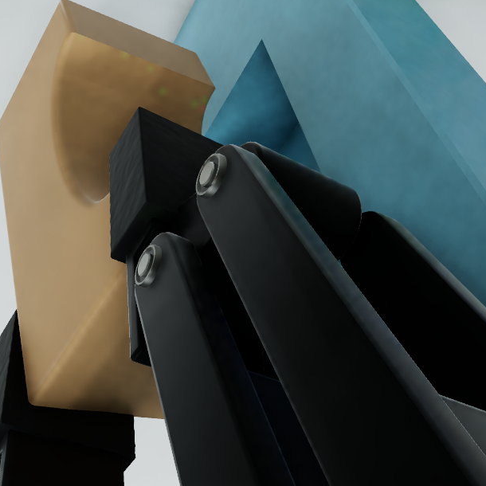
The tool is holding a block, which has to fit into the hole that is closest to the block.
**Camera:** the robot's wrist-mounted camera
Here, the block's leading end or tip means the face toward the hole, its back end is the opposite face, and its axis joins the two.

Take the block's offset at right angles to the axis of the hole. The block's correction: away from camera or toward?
Toward the camera.
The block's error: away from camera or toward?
Away from the camera.
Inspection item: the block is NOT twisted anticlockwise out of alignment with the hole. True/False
False
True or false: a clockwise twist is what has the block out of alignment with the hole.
False
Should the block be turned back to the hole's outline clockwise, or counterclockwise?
clockwise
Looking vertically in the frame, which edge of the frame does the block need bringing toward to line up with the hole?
The top edge
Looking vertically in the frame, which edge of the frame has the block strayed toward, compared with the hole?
The bottom edge
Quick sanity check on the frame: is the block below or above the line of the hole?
Below
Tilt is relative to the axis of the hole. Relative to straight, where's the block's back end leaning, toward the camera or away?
It's leaning toward the camera.
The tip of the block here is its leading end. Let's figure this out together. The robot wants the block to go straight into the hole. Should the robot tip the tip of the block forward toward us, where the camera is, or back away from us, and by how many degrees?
Forward toward us, 9 degrees.
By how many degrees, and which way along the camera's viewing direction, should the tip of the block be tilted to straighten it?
9° toward the camera
